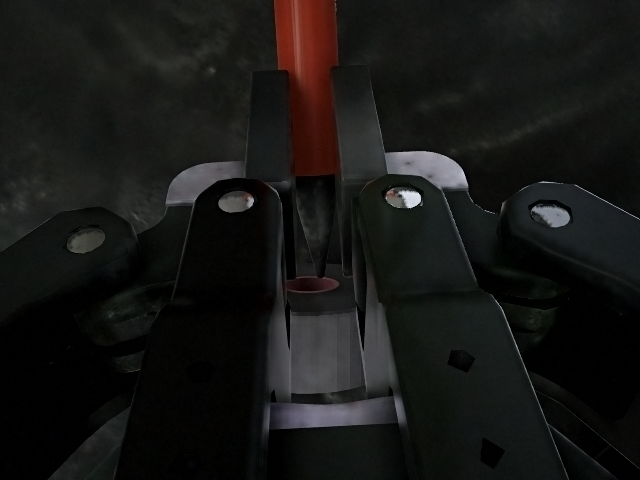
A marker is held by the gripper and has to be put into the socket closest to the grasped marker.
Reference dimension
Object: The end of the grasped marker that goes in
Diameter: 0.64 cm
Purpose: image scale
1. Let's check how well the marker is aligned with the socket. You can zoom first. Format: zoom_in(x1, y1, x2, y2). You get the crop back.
zoom_in(200, 110, 400, 310)
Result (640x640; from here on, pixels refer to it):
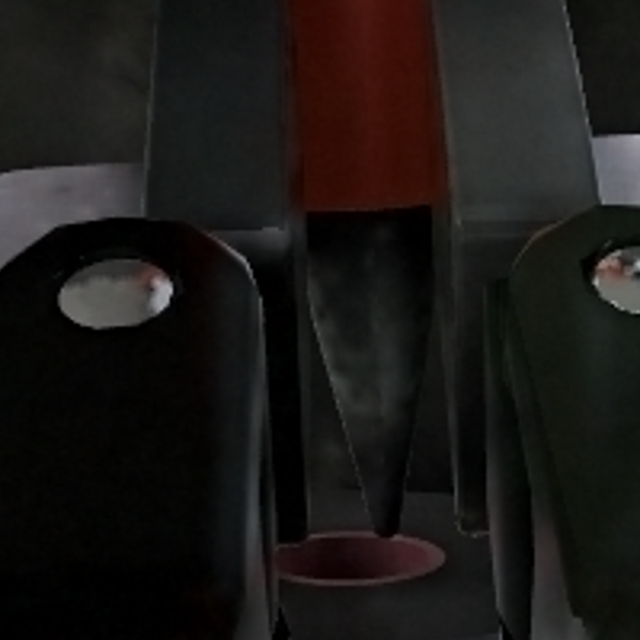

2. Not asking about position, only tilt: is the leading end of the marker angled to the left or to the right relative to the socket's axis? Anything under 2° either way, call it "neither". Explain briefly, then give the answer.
Leading end at (386, 537)
30 mm back along its center line: (359, 80)
If it were straight, that would be at (382, 79)
The difference has a component of 22.8 px to the left
At about 15.75 px/mm, that's 22.8 / 15.75 = 1.4 mm
Its back end leans asin(1.4 / 30) = 3° that way, so its leading end points to the right
=> right

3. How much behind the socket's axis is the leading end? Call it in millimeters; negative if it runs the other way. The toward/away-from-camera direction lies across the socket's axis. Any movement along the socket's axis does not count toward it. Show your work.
Leading end at (386, 537), socket at (348, 557)
Gap along the axis ≈ 2.0 mm
Pushed straight in, it lands at (387, 566)
Its miss has a component of 9.4 px toward the viewer
Scale that way ≈ 4.09 px/mm
Offset = 9.4 / 4.09 = 2.3 mm
=> -2.3

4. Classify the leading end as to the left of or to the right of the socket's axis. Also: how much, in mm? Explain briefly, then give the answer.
Leading end at (386, 537), socket at (348, 557)
Gap along the axis ≈ 2.0 mm
Pushed straight in, it lands at (387, 566)
Its miss has a component of 38.6 px to the right
Scale that way ≈ 14.84 px/mm
Offset = 38.6 / 14.84 = 2.6 mm
=> 2.6 mm right
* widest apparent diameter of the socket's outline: 162 px
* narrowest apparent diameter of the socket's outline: 44 px
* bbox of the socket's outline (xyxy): [267, 536, 429, 580]
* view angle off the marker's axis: 75°
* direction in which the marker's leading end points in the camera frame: [0.06, 0.98, 0.19]
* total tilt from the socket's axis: 3°
